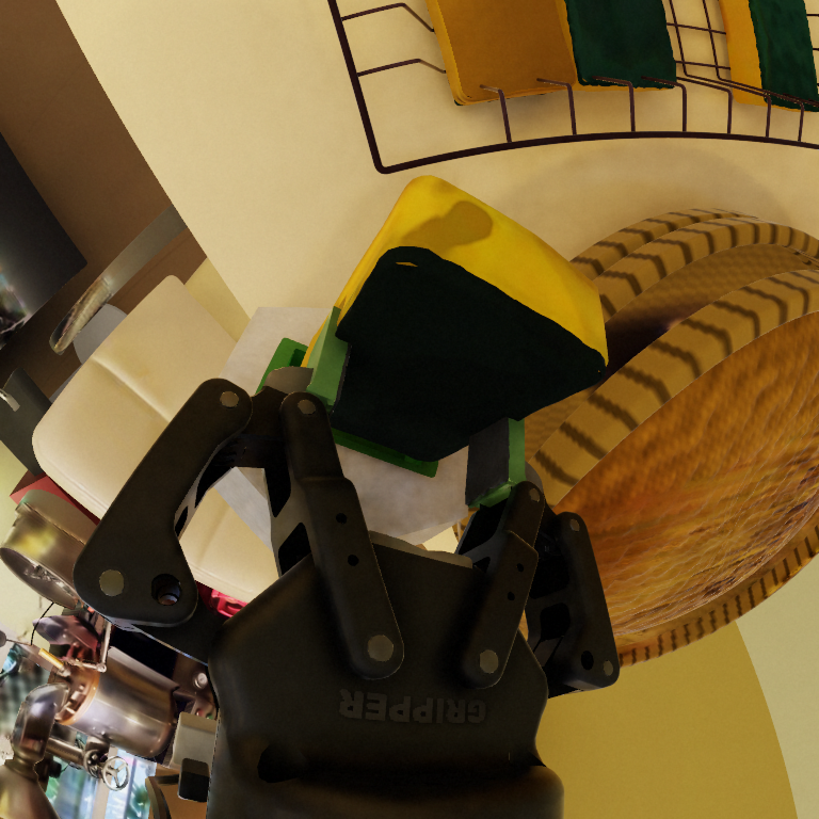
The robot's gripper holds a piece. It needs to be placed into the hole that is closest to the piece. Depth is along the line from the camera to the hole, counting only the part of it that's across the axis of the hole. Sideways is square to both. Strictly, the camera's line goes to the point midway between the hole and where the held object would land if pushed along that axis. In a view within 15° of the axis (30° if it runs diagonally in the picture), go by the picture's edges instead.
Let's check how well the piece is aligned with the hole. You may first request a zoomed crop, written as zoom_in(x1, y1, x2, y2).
zoom_in(120, 20, 630, 530)
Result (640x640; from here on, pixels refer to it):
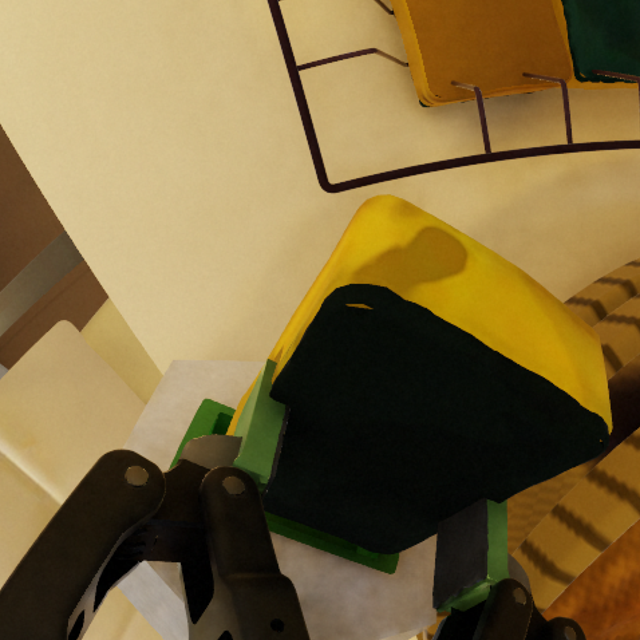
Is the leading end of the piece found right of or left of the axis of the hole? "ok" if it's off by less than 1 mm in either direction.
right
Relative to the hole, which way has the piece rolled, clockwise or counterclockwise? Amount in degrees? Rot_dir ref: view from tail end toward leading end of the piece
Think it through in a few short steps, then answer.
Across its leading end, its midline runs from (229, 448) to (389, 514)
Matched to the hole, that would run from (230, 446) to (389, 515)
So it's rolled about 1° counterclockwise
So: counterclockwise, 1 degree
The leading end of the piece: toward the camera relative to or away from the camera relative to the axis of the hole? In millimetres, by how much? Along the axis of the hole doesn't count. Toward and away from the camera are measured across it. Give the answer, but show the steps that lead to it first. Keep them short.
Leading end at (312, 482), hole at (296, 484)
Gap along the axis ≈ 6.2 mm
Pushed straight in, it lands at (306, 491)
Its miss has a component of 0.3 px toward the camera
Scale that way ≈ 2.06 px/mm
Offset = 0.3 / 2.06 = 0.1 mm
So: toward, 0.1 mm
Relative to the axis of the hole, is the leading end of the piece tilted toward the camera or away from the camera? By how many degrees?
away, 10 degrees
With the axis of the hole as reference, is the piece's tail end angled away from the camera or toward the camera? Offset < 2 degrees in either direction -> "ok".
toward
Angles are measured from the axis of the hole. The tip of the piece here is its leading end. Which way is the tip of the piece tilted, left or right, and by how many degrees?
Left, 6 degrees
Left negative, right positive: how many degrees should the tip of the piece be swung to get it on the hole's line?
6°
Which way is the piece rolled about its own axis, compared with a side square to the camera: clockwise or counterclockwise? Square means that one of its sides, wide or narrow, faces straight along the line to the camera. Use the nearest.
counterclockwise
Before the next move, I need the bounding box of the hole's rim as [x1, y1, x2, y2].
[185, 410, 389, 561]
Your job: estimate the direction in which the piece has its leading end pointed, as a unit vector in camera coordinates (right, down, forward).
[-0.46, 0.34, 0.82]
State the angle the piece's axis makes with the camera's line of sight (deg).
31 degrees
